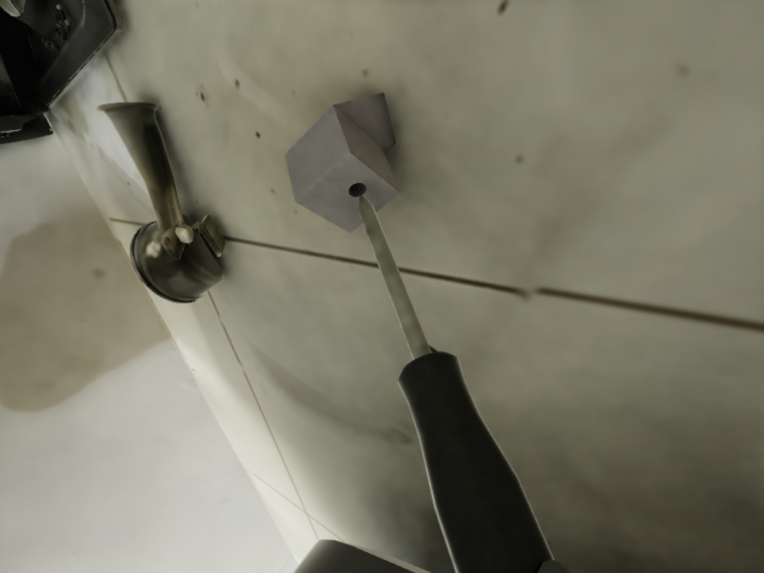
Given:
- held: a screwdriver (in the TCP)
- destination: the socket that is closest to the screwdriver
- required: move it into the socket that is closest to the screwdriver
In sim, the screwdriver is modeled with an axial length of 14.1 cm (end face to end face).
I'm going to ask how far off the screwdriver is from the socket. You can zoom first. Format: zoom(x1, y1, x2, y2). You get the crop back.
zoom(290, 130, 440, 280)
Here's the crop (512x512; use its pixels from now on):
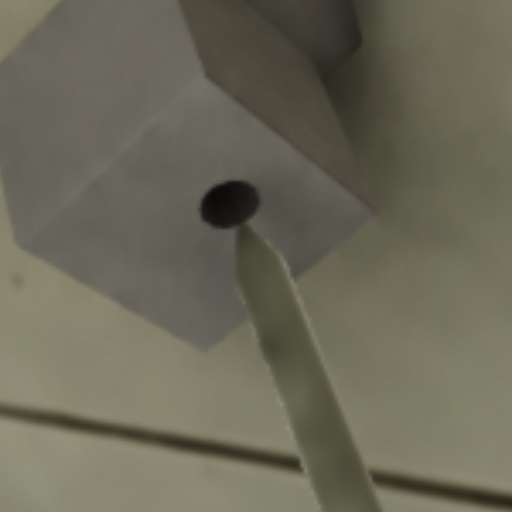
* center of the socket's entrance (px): (229, 204)
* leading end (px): (242, 226)
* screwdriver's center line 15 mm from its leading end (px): (286, 339)
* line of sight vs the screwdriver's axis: 46 degrees
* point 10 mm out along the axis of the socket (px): (254, 274)

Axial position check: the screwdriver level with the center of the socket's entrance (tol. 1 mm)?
no
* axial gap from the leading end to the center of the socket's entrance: 7 mm
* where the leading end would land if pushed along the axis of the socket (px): (226, 180)

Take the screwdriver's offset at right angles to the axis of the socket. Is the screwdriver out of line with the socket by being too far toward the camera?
Yes

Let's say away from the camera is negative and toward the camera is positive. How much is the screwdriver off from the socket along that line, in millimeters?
+3 mm
